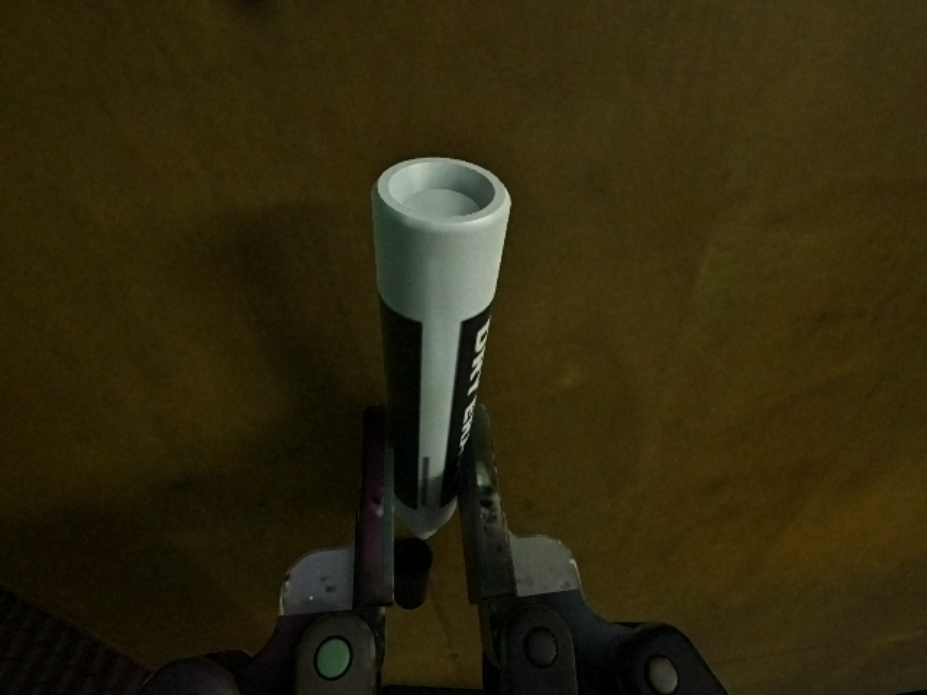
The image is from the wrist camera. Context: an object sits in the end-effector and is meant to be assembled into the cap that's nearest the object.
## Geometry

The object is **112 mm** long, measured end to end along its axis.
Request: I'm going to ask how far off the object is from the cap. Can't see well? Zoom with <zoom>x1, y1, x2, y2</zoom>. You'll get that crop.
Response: <zoom>330, 430, 510, 610</zoom>
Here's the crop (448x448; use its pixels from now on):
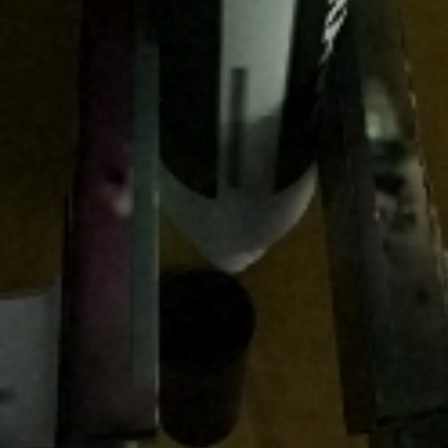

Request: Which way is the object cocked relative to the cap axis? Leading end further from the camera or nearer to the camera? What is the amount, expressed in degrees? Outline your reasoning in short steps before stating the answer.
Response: If it were straight, the object would be seen about 28° from end-on
It's seen about 20° from end-on
Its rear end leans 28 - 20 = 8° nearer to the camera, so its leading end points further from the camera
Answer: 8° further

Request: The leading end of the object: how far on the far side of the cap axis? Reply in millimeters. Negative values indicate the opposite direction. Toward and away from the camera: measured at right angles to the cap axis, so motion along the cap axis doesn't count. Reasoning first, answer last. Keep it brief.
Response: Leading end at (231, 251), cap at (201, 320)
Gap along the axis ≈ 21.3 mm
Pushed straight in, it lands at (227, 333)
Its miss has a component of 13.5 px nearer to the camera
Scale that way ≈ 7.46 px/mm
Offset = 13.5 / 7.46 = 1.8 mm
Answer: -1.8

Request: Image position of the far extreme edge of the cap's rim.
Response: (203, 277)

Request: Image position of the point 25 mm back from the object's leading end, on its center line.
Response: (236, 162)

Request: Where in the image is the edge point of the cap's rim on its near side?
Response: (199, 365)

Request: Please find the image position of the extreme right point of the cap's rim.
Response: (245, 320)

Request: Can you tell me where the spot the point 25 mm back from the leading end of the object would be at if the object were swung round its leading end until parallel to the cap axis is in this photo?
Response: (238, 132)

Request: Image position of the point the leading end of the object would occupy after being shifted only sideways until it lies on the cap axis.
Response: (203, 237)

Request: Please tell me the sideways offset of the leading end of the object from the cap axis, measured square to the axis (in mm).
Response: 3.9
